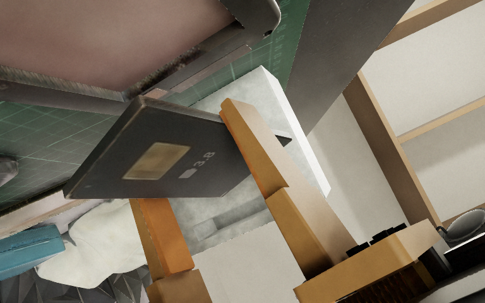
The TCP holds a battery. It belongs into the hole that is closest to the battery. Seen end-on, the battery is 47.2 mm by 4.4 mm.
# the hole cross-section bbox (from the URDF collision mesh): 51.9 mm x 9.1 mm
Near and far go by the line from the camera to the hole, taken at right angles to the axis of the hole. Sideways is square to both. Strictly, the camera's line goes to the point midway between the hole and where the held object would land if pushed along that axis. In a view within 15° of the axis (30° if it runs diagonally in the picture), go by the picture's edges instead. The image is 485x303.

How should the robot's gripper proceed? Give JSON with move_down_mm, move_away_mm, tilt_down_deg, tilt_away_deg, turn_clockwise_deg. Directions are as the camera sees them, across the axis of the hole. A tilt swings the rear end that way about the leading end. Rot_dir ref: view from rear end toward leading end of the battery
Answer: {"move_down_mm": 18.2, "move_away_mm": 23.5, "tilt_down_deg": 14, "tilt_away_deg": -17, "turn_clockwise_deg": 9}
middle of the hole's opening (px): (236, 215)
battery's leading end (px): (253, 167)
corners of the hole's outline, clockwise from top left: (192, 226), (277, 187), (285, 203), (198, 242)
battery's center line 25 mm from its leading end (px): (216, 163)
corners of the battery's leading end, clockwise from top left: (219, 190), (289, 131), (293, 140), (222, 198)
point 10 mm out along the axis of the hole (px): (230, 219)
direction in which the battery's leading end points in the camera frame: [0.62, 0.09, 0.78]
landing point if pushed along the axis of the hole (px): (262, 165)
